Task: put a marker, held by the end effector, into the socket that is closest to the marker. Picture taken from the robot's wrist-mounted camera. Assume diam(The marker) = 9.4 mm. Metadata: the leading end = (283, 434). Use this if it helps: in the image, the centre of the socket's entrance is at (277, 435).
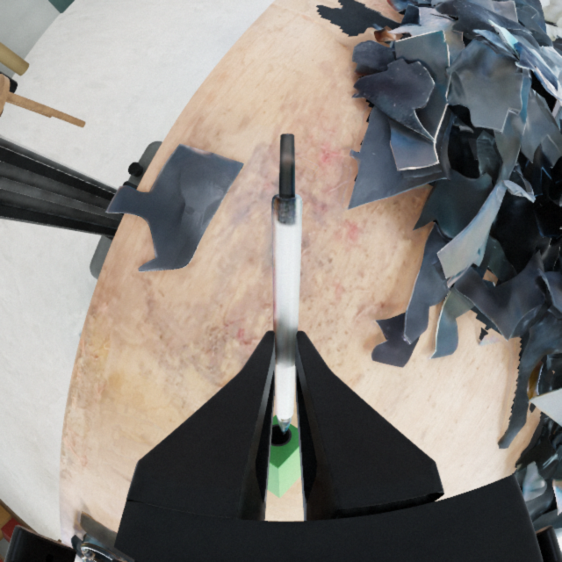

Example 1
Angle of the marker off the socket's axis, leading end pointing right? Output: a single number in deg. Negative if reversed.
-0.5

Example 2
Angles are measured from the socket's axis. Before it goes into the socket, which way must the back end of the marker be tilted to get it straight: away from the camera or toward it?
The back end must be tilted 3.8° away from the camera.

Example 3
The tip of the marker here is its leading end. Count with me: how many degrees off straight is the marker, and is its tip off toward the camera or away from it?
3.8 degrees, away from the camera.

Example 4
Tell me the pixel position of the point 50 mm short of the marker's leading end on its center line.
(284, 381)

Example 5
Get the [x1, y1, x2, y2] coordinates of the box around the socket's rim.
[266, 426, 289, 444]

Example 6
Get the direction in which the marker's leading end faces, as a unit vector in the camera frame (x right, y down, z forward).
[0.00, 0.86, 0.50]

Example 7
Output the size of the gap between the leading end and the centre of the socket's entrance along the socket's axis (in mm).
1 mm

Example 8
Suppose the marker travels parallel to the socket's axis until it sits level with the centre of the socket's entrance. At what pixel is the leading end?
(283, 435)

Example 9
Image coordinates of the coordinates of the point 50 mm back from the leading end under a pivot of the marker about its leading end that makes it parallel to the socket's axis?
(283, 376)
